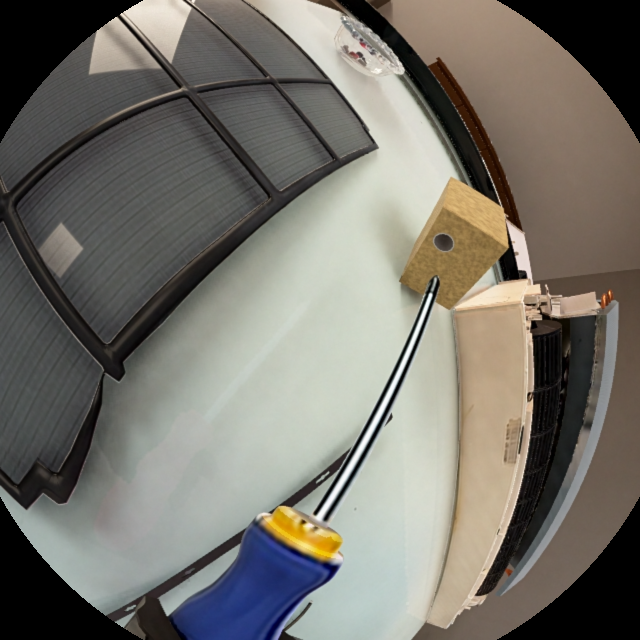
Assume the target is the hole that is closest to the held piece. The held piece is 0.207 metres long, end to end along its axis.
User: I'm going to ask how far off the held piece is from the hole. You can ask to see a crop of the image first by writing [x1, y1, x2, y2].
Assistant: [380, 180, 520, 320]
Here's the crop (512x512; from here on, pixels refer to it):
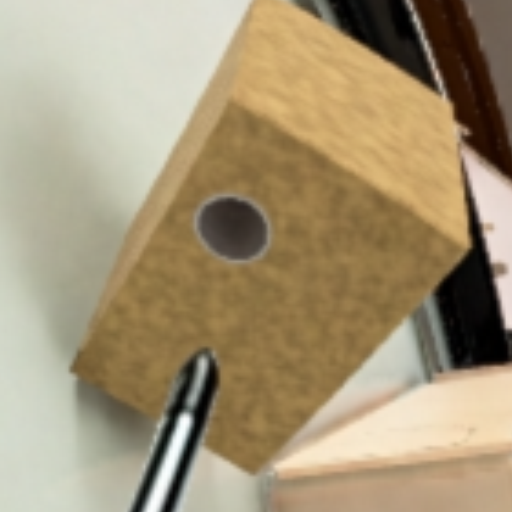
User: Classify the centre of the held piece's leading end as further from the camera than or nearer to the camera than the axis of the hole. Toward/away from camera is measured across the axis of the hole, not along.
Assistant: Nearer
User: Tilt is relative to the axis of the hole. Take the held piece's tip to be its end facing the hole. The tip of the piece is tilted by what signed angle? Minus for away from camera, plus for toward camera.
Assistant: -6°
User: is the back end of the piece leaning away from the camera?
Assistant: no
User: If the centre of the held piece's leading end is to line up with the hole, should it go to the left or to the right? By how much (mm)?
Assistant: Left, 0.7 mm
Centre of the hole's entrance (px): (233, 229)
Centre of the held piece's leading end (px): (207, 352)
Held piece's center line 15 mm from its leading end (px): (179, 432)
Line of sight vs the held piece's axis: 36°
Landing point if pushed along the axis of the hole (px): (245, 199)
